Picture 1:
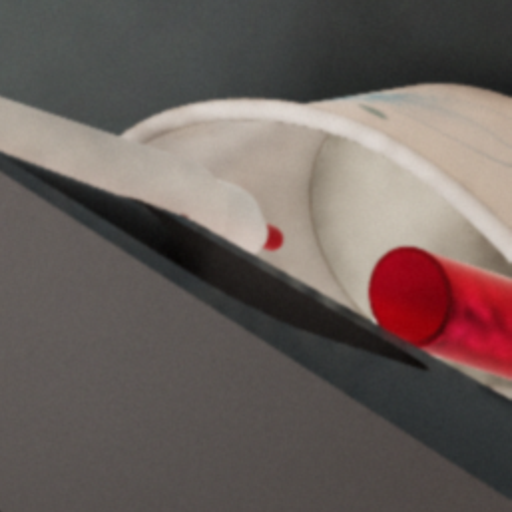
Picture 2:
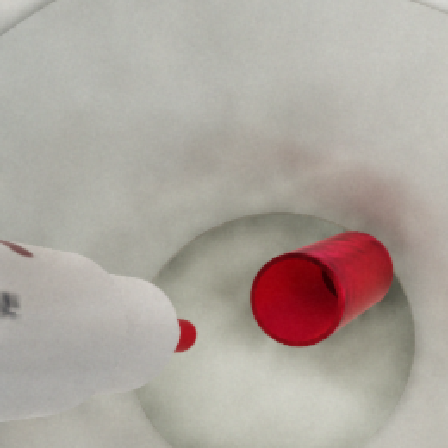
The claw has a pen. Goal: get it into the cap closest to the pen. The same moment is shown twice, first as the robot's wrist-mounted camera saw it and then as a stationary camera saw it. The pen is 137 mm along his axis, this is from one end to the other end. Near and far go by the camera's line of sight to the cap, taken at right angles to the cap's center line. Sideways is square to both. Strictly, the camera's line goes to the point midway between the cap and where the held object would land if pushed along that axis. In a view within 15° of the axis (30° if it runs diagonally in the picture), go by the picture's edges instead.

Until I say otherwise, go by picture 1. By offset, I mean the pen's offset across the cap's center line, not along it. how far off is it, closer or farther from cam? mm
closer, 2 mm
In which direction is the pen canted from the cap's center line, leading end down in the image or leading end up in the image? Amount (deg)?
up, 1 degree
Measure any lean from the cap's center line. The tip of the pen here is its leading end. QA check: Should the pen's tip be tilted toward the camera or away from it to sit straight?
The tip should be tilted 15° toward the camera.
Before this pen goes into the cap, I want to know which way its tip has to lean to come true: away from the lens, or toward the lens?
Toward the lens
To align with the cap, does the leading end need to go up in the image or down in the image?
down
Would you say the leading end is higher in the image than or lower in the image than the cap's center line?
higher
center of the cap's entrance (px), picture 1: (408, 295)
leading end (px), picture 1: (275, 239)
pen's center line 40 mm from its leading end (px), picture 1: (111, 189)
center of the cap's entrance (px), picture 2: (296, 300)
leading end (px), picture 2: (185, 336)
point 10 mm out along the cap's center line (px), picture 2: (269, 314)
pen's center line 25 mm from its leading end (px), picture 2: (39, 331)
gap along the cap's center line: 29 mm
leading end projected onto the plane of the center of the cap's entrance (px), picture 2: (284, 289)
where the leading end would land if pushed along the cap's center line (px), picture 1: (419, 286)
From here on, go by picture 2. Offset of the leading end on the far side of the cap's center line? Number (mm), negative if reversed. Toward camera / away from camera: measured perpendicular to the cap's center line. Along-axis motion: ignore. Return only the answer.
1
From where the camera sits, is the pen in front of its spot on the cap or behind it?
behind
